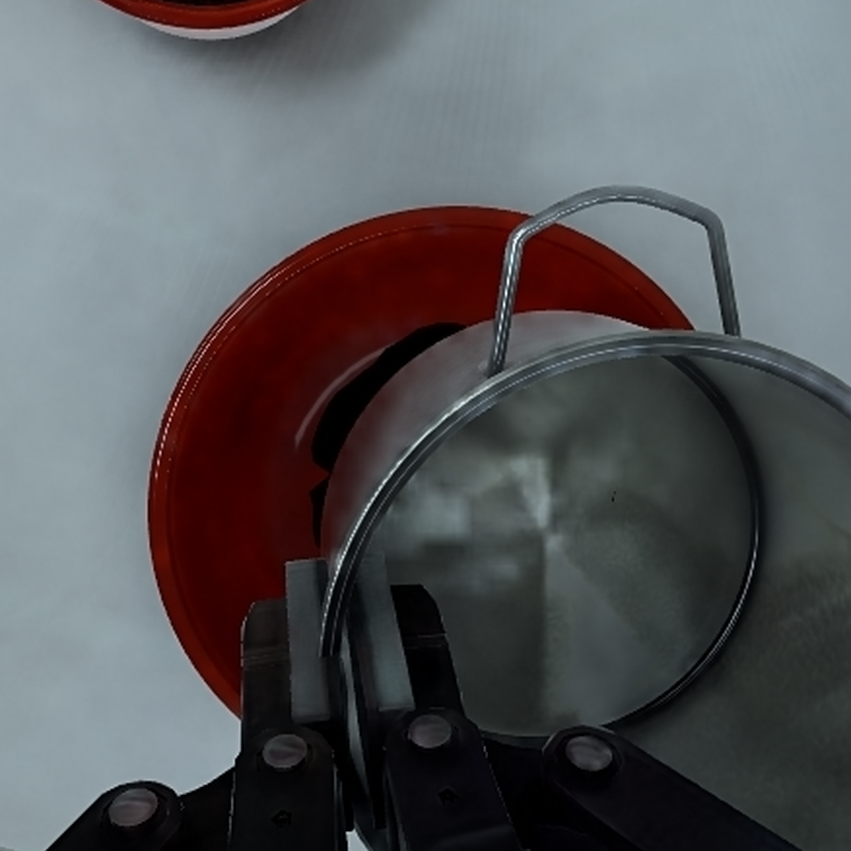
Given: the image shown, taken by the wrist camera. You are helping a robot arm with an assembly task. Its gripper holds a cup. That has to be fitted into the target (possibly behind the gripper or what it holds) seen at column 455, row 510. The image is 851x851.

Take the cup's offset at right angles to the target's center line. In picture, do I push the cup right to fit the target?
No

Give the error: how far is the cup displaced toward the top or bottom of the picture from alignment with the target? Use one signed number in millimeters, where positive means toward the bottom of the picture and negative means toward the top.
-18 mm

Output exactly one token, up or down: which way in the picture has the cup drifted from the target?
up

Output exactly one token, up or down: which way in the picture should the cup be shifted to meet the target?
down

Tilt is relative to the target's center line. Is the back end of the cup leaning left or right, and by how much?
Left, 2°
